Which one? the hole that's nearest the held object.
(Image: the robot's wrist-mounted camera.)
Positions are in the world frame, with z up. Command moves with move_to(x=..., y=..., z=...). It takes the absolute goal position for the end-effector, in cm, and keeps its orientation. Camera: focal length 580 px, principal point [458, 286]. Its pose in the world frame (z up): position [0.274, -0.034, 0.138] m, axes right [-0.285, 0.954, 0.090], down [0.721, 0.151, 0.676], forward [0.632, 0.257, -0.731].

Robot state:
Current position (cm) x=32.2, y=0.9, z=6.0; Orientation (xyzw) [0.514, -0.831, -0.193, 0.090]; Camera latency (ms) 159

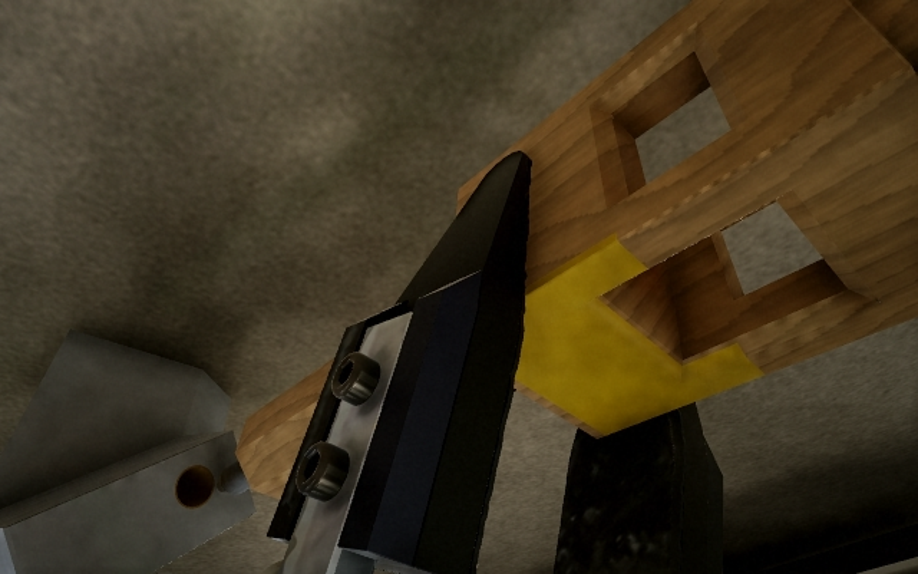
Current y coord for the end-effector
0.9 cm

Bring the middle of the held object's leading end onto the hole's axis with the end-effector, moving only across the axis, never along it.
move_to(x=31.9, y=0.3, z=6.2)
